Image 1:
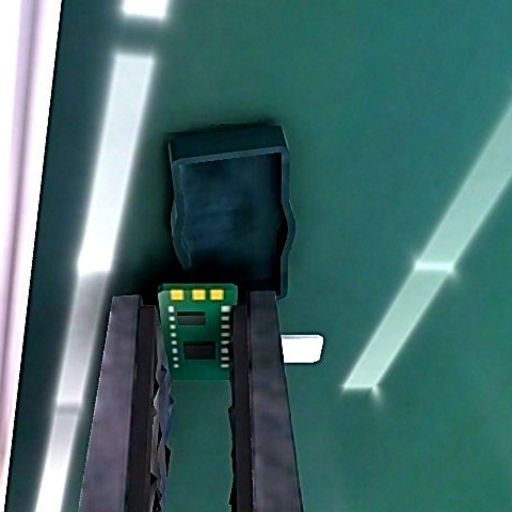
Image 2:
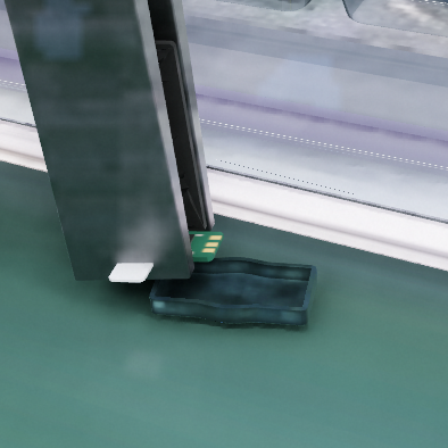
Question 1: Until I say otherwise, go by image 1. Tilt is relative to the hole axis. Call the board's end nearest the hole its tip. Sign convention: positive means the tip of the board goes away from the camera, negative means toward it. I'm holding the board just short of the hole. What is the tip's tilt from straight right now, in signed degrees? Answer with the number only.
-5
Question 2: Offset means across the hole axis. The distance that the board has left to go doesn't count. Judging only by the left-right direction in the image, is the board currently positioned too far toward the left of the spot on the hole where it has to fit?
Yes
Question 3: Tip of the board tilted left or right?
Right
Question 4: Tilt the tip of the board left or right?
Left
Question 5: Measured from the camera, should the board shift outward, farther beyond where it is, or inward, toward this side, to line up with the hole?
Inward
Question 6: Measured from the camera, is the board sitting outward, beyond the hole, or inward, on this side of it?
Outward
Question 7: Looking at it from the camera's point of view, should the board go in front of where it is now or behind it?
front
